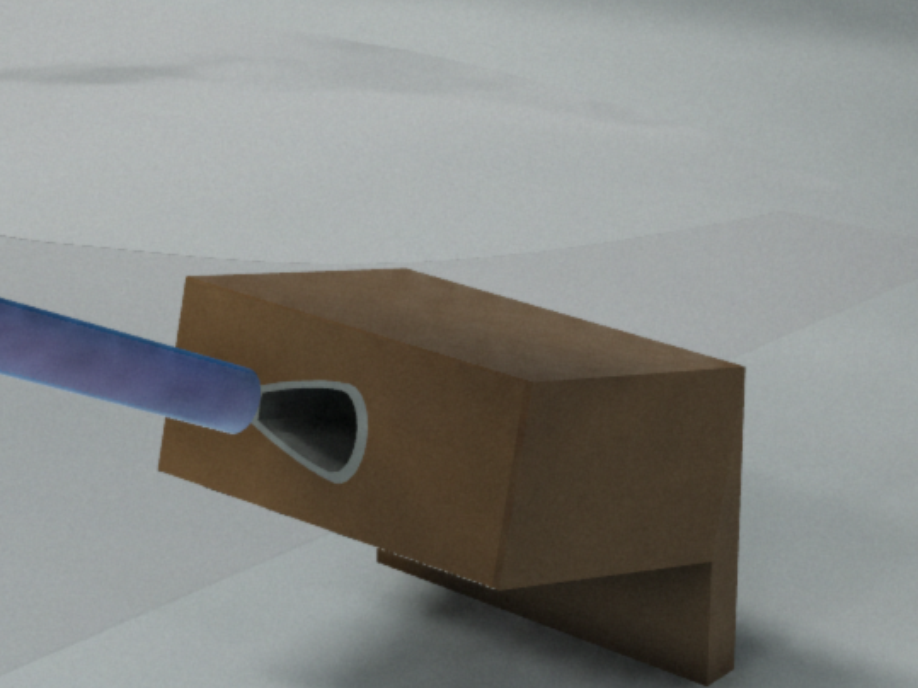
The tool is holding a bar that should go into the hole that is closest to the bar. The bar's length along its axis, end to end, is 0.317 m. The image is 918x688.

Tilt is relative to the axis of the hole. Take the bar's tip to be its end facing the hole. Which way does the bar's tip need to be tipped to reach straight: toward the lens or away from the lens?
Toward the lens, by 10°.
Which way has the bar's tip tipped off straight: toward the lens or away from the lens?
Away from the lens, by 10°.
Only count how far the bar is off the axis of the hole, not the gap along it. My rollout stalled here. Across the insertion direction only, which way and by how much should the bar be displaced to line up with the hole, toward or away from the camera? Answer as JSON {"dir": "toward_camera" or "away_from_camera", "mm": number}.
{"dir": "away_from_camera", "mm": 1.5}
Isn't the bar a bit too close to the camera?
Yes
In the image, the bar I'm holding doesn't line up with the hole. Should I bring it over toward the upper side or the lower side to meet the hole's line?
lower
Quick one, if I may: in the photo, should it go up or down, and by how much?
Down, 4.2 mm
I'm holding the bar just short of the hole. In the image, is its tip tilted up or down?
Down
